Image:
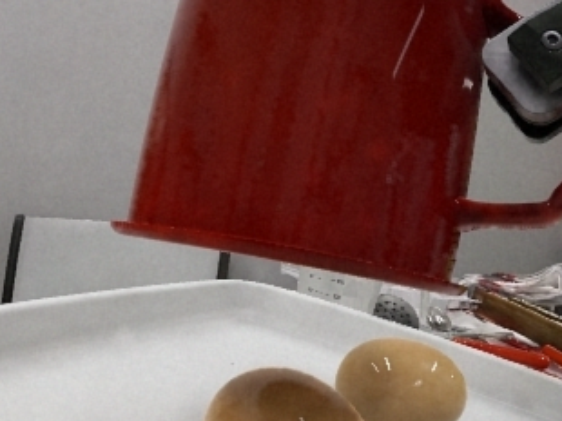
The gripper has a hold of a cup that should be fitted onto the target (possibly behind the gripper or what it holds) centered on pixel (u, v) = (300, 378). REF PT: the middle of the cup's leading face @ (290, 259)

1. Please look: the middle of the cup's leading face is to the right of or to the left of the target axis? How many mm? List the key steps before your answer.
Lower end at (290, 259), target at (300, 378)
Gap along the axis ≈ 29.9 mm
Pushed straight on, it lands at (271, 367)
Its miss has a component of 31.3 px to the left
Scale that way ≈ 3.72 px/mm
Offset = 31.3 / 3.72 = 8.4 mm
So: Left, 8.4 mm

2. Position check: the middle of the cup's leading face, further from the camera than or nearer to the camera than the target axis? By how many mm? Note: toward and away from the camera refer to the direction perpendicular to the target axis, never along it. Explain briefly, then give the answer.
Lower end at (290, 259), target at (300, 378)
Gap along the axis ≈ 29.9 mm
Pushed straight on, it lands at (271, 367)
Its miss has a component of 5.7 px further from the camera
Scale that way ≈ 1.09 px/mm
Offset = 5.7 / 1.09 = 5.2 mm
So: Further, 5.2 mm

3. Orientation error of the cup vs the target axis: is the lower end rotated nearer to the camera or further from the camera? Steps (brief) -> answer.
If it were straight, the cup would be seen about 85° from end-on
It's seen about 88° from end-on
Its upper end leans 88 - 85 = 3° further from the camera, so its lower end points nearer to the camera
So: Nearer

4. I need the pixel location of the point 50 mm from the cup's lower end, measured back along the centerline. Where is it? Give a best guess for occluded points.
(324, 79)

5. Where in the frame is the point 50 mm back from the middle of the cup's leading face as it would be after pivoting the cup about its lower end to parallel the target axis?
(324, 76)

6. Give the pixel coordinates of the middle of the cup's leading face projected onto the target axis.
(322, 267)

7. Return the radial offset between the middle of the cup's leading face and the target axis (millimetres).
9.9 mm
